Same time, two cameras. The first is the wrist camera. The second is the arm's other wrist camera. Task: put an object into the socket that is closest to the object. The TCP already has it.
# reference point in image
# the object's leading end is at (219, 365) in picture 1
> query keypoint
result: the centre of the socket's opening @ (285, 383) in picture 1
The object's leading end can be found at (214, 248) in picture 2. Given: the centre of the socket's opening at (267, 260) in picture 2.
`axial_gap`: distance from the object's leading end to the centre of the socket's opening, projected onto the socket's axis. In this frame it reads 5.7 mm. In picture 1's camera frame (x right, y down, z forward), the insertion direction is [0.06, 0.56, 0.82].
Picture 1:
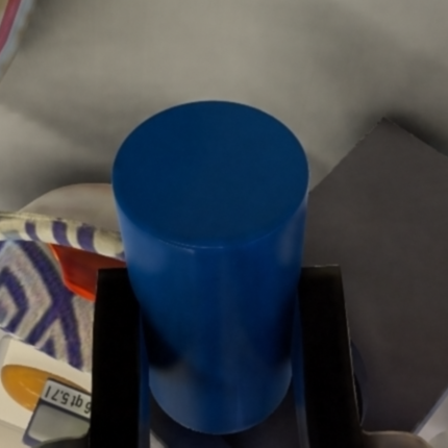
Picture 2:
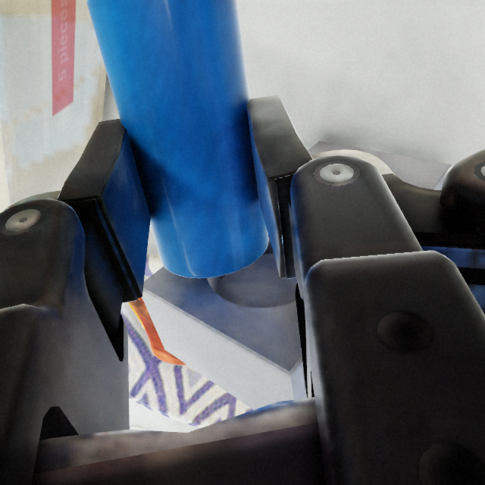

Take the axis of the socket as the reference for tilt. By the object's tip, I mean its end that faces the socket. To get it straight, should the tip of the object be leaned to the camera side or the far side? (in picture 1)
Lean it 9° to the far side.
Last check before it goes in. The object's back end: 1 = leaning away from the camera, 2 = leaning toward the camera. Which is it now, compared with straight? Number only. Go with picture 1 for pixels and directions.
1
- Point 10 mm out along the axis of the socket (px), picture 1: (286, 366)
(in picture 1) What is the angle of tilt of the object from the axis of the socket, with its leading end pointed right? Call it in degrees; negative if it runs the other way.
-1
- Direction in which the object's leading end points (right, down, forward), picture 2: [0.15, 0.86, 0.48]
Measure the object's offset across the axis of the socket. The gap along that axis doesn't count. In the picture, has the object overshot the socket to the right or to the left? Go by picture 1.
It has overshot to the left.
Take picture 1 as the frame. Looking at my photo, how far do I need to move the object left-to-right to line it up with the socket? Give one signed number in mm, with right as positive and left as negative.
+13.3 mm
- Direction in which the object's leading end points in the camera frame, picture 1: [0.04, 0.69, 0.73]
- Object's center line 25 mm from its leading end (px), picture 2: (196, 158)
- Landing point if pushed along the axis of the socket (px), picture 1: (220, 374)
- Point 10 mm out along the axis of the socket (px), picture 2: (262, 231)
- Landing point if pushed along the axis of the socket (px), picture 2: (219, 264)
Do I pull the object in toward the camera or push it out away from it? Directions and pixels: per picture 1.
Pull it in toward the camera, 1.7 mm.
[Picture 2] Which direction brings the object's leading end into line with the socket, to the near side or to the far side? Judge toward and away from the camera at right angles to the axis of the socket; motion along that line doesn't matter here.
Near side
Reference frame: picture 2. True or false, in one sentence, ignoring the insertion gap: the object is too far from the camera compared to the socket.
True, it is too far from the camera.
